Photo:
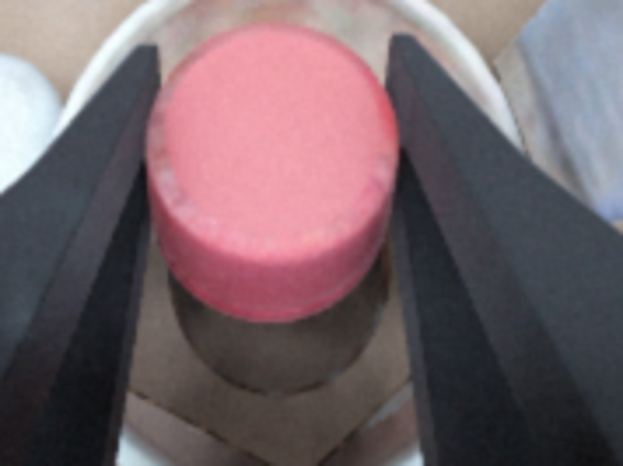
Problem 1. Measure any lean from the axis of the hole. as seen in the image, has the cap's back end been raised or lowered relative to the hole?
it's been raised.

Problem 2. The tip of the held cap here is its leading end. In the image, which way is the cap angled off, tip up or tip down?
Tip down

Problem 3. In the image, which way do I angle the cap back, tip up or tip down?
Tip up

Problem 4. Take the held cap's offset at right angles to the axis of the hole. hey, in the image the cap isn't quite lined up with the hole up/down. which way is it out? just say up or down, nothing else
up

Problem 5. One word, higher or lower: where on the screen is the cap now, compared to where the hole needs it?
higher

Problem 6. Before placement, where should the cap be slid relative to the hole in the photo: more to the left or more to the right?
It should be slid more to the right.

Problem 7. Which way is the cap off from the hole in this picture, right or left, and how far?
Left, 1.8 mm
